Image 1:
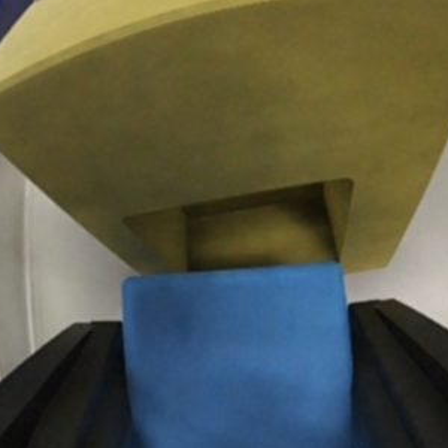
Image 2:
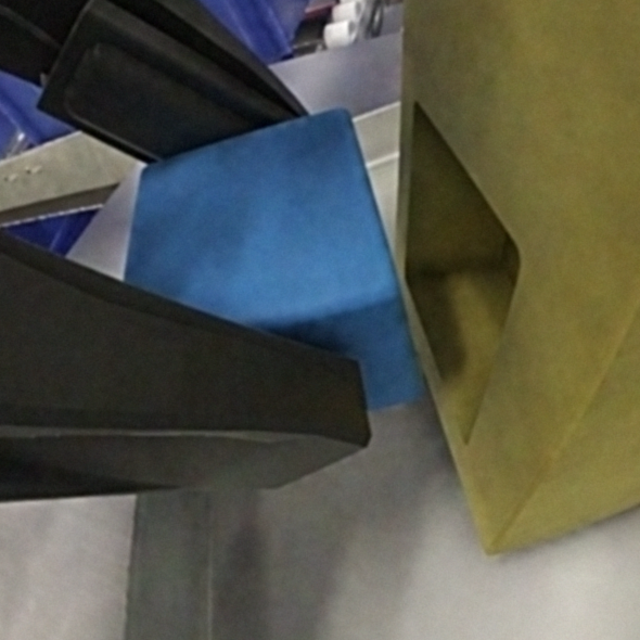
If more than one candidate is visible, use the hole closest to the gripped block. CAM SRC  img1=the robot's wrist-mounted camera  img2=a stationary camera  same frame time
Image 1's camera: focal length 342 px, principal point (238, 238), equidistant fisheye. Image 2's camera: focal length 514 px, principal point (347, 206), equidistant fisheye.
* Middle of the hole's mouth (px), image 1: (250, 246)
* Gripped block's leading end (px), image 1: (232, 281)
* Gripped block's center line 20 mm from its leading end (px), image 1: (239, 376)
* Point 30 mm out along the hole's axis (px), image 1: (264, 386)
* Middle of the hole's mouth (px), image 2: (443, 270)
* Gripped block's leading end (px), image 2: (389, 254)
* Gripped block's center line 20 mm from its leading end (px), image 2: (270, 286)
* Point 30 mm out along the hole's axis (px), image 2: (250, 293)
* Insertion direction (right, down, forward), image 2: [0.99, -0.11, 0.12]
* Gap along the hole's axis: 7.6 mm
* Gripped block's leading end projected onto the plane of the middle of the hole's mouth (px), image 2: (434, 249)
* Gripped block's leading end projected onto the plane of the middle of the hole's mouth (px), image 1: (229, 248)
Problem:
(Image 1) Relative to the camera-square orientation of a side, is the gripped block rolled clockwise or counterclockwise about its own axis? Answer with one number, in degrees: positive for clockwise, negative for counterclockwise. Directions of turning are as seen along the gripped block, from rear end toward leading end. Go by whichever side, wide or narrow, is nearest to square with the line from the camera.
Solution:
+0.4
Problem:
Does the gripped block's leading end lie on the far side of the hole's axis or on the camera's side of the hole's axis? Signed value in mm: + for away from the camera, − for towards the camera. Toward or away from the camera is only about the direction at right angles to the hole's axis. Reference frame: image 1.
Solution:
+0.2
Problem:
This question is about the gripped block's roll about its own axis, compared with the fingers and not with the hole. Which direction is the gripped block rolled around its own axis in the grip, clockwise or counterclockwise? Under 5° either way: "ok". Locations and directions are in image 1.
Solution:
ok
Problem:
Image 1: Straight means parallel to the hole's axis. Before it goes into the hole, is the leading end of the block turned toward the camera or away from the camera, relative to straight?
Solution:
toward
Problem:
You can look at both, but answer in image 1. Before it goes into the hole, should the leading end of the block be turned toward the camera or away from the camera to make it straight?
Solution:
away
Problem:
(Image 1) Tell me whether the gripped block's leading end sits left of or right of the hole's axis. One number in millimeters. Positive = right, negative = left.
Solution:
-4.6
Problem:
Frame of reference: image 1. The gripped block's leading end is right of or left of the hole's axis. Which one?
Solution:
Left
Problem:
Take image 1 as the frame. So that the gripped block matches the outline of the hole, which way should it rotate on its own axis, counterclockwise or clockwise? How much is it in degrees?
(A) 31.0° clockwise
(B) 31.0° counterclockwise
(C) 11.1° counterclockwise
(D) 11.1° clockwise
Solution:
C
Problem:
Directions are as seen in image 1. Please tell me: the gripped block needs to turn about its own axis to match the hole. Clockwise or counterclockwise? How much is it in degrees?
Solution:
11.1° counterclockwise
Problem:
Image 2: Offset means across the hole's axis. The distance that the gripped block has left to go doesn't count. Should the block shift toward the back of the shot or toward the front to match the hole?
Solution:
Toward the front
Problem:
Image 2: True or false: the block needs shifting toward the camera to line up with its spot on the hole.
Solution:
True
